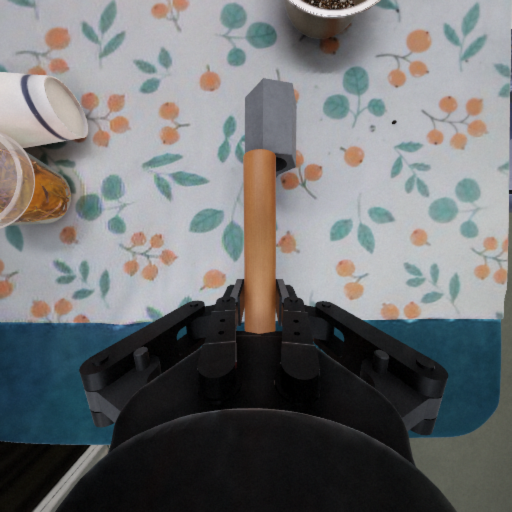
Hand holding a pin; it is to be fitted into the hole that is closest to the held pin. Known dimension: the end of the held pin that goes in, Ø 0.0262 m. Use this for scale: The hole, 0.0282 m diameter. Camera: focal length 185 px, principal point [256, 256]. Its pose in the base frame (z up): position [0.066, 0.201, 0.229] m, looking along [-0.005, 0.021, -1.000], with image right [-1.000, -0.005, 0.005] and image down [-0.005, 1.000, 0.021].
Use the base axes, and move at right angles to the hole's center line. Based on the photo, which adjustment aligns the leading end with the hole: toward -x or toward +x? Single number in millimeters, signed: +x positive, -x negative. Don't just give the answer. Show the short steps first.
Move to the right ≈ 9.5 mm, along [-1.00, 0.00, 0.05]
Move further from the camera ≈ 18.7 mm, along [-0.05, 0.00, -1.00]
x: 9.5 × -1.0 + 18.7 × -0.05 = -10.4 mm
Answer: -10.4
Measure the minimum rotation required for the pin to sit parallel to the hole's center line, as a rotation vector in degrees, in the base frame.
[5, 0, -1]
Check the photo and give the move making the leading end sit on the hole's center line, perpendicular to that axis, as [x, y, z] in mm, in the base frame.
[-10.4, 0.0, -18.2]
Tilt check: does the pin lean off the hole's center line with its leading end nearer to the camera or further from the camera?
Nearer
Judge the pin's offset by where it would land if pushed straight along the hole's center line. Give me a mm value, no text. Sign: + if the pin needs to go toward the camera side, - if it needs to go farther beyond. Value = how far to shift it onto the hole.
-18.7
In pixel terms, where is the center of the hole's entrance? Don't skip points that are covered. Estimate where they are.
[270, 165]
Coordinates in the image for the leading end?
[259, 156]
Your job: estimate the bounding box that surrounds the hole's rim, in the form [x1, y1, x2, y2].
[255, 156, 286, 172]
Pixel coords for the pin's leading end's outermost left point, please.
[242, 156]
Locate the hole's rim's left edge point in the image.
[254, 165]
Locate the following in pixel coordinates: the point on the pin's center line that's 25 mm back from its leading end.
[259, 189]
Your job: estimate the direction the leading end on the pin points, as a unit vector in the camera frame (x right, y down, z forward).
[-0.01, -0.99, -0.11]
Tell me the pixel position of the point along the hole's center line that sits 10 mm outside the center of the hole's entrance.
[270, 176]
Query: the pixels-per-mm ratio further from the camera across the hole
0.5
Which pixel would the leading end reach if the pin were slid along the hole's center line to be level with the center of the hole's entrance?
[259, 154]
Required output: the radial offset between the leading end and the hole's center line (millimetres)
20.9
